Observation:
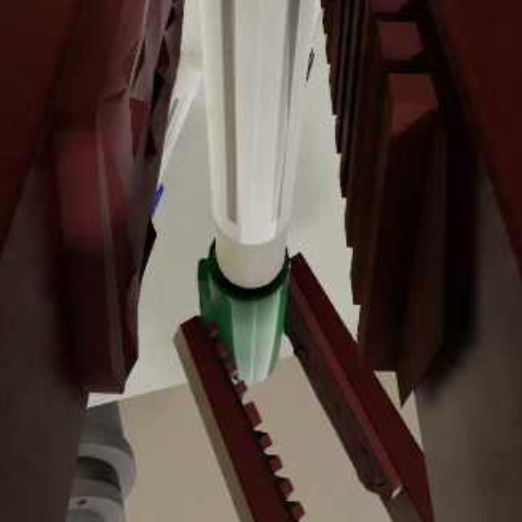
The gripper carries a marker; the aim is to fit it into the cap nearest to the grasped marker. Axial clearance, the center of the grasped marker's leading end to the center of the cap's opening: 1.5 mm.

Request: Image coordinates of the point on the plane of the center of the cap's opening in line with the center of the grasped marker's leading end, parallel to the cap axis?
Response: [250, 256]
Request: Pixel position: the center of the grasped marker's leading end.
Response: [250, 252]
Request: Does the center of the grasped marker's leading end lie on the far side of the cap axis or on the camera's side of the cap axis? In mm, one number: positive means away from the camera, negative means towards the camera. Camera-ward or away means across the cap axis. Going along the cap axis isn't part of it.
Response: 1
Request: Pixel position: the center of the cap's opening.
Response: [248, 259]
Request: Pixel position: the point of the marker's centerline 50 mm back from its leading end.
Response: [253, 134]
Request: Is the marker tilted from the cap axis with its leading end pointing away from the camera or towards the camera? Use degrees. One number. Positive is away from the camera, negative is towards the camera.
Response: 8
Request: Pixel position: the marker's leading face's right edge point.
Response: [285, 252]
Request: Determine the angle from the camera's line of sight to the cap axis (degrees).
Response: 26°
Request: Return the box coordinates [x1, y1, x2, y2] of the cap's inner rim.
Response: [212, 223, 285, 297]
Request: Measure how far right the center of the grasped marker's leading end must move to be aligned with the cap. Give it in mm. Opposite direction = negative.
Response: 0
